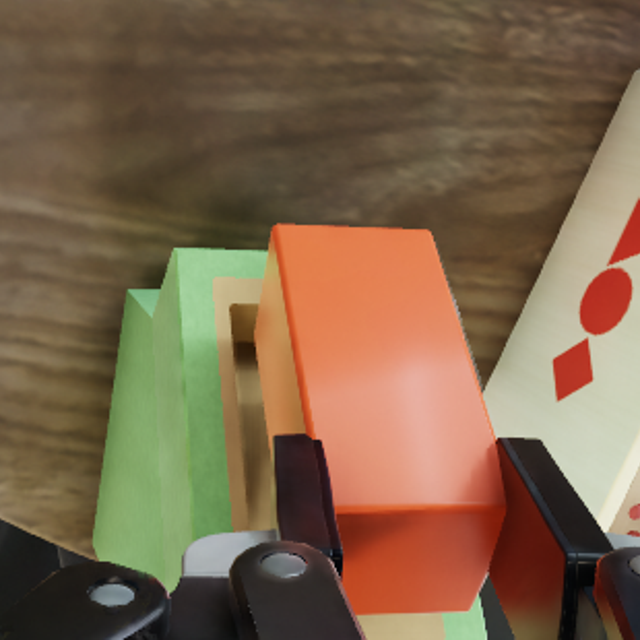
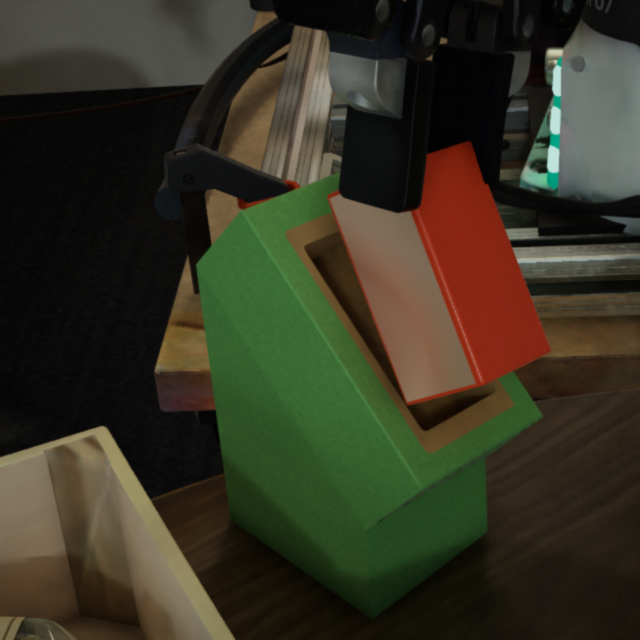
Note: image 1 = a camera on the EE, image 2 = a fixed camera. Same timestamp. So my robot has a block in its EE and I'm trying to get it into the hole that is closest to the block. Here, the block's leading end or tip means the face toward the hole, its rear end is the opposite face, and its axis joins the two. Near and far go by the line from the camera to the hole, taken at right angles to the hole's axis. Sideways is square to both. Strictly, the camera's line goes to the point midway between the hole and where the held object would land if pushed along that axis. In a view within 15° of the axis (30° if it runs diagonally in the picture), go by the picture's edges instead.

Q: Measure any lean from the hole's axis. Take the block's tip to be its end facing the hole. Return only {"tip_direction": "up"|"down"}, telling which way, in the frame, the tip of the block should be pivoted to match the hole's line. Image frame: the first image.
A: {"tip_direction": "up"}
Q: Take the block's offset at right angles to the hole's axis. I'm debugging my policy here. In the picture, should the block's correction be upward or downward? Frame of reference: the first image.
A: Upward
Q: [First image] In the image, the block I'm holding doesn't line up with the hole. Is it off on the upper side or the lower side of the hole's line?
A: lower
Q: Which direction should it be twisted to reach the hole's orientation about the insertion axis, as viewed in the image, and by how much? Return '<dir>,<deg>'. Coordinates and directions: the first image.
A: counterclockwise,2
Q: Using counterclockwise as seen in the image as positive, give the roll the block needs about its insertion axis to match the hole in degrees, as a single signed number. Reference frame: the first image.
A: 2
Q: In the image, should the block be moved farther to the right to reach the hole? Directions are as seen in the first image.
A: No
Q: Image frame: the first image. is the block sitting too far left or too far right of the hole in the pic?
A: too far right
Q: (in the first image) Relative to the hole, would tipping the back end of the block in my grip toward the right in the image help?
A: Yes
